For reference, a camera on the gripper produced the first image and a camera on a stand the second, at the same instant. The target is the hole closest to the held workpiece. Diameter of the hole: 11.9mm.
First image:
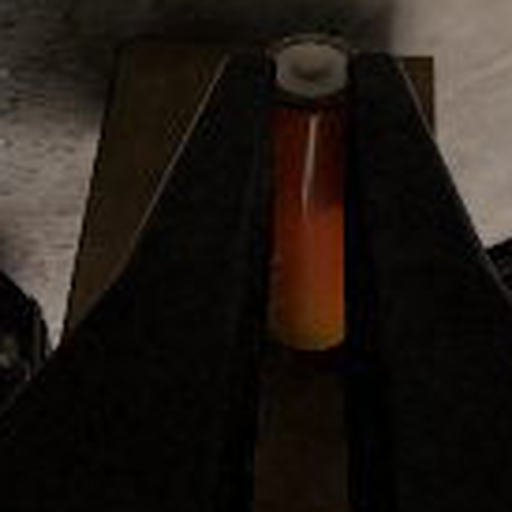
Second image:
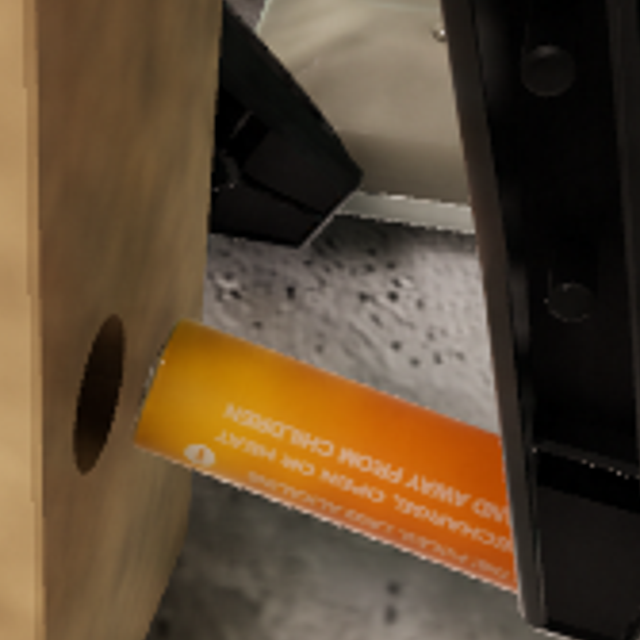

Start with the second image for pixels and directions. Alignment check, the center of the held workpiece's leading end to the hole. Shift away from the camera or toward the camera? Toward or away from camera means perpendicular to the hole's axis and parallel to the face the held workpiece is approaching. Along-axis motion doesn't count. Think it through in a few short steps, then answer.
The second image: leading end at (149,377), hole at (100,394)
The first image: leading end at (310,318), hole at (334,326)
Let g be the gap along the axis, d the offset away from the second image's camera, and s the offset downward in the second image
s ≈ -1.9 mm
In the second image it looks 3.4 mm out along the axis: 0.97 g + 0.24 d = 3.4
In the first image it looks -2.8 mm across the axis (right is positive): -0.82 d + 0.57 s = -2.8
Solving: g = 3.0 mm, d = 2.1 mm
Answer: Toward
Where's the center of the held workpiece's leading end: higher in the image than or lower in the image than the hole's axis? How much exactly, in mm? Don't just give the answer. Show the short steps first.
Leading end at (149,377), hole at (100,394)
Gap along the axis ≈ 2.9 mm
Pushed straight in, it lands at (112,370)
Its miss has a component of 25.6 px up in the image
Scale that way ≈ 13.56 px/mm
Offset = 25.6 / 13.56 = 1.9 mm
Answer: 1.9 mm higher
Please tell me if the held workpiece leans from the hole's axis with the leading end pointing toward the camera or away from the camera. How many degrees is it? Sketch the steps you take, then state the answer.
If it were straight, the held workpiece would be seen about 78° from end-on
It's seen about 87° from end-on
Its tail end leans 87 - 78 = 9° away from the camera, so its leading end points toward the camera
Answer: 9° toward
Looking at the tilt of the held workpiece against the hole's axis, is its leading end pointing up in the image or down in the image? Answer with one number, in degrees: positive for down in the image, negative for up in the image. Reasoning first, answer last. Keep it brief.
Leading end at (149,377)
20 mm back along its center line: (405,475)
If it were straight, that would be at (420,432)
The difference has a component of 45.2 px down in the image
At about 13.9 px/mm, that's 45.2 / 13.9 = 3.3 mm
Its tail end leans asin(3.3 / 20) = 9° that way, so its leading end points up in the image
Answer: -9
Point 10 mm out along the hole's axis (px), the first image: (336,298)
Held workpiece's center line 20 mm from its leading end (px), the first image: (310,220)
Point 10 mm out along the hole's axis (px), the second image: (233,421)
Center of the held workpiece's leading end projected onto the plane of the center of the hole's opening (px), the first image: (310,326)
